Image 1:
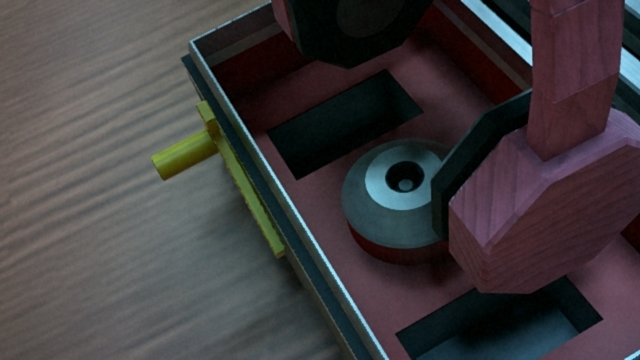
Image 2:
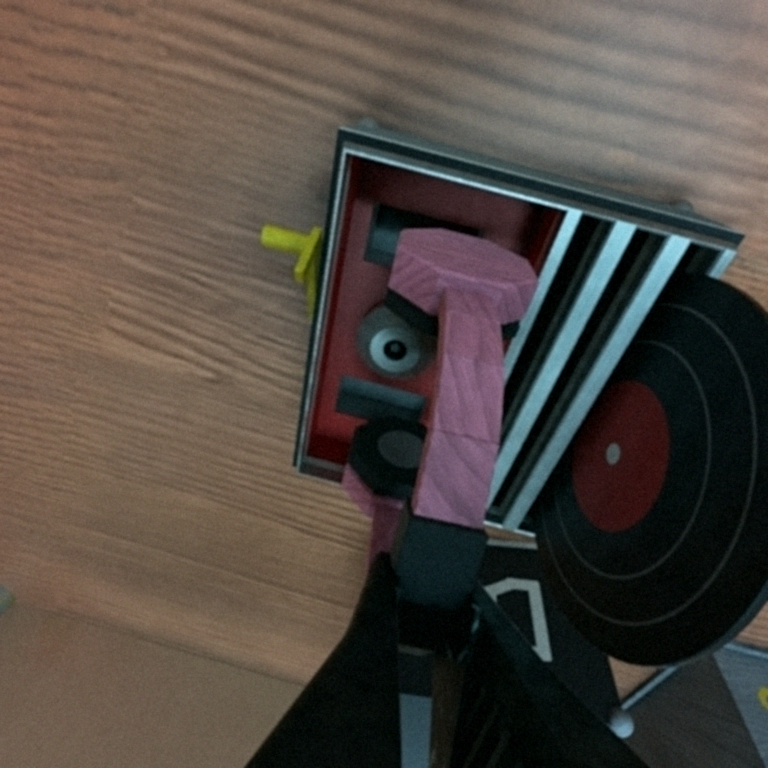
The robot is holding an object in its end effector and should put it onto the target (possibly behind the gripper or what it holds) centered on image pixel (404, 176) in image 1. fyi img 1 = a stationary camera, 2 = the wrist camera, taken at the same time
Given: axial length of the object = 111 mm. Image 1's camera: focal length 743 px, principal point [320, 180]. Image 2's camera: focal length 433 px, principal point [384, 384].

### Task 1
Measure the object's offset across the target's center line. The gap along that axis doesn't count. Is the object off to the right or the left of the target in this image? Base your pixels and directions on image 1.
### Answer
The right
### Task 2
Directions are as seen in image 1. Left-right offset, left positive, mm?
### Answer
-10.4 mm
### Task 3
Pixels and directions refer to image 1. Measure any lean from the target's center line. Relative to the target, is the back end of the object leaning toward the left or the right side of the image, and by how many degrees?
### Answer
Toward the right side, 3 degrees
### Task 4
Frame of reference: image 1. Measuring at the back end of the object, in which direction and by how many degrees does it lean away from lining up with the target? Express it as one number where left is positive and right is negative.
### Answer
-3°
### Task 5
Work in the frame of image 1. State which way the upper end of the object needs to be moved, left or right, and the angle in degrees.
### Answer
Left, 3 degrees
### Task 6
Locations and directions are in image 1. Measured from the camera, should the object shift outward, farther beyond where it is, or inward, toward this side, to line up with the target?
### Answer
Inward
